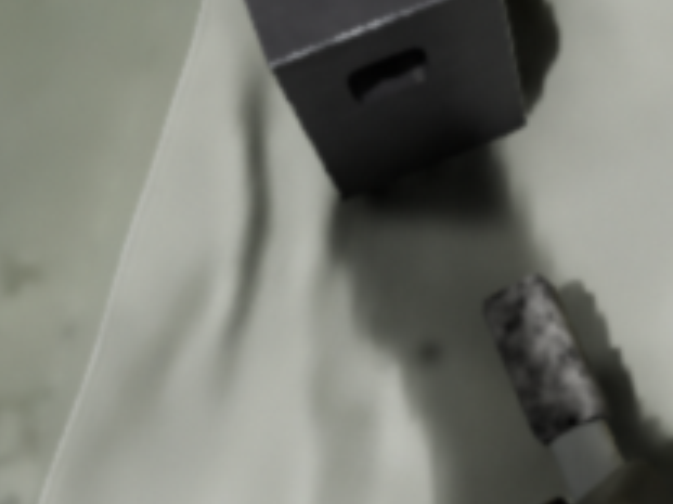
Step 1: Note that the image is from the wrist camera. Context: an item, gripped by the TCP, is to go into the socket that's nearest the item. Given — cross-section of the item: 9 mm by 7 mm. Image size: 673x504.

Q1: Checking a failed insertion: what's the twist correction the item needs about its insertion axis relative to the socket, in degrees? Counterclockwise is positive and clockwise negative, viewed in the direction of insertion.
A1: -14°

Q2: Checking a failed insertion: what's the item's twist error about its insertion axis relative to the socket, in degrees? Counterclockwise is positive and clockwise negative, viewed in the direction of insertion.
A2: 14°

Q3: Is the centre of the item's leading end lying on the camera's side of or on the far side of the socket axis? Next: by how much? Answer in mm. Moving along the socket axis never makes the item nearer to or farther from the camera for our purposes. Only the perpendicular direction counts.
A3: 6.7 mm to the far side

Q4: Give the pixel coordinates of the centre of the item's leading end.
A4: (514, 288)

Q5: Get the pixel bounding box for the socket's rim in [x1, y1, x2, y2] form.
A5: [346, 47, 430, 102]

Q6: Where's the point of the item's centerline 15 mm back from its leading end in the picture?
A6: (561, 397)

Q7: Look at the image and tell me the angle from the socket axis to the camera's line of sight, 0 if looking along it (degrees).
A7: 59

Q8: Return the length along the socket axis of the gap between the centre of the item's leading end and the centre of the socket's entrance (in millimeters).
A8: 30.8

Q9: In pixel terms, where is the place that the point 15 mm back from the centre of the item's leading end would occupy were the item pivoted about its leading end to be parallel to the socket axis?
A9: (561, 398)

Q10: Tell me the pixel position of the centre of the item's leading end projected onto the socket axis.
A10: (474, 283)

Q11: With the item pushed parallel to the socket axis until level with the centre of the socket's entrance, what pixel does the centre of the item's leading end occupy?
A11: (429, 87)
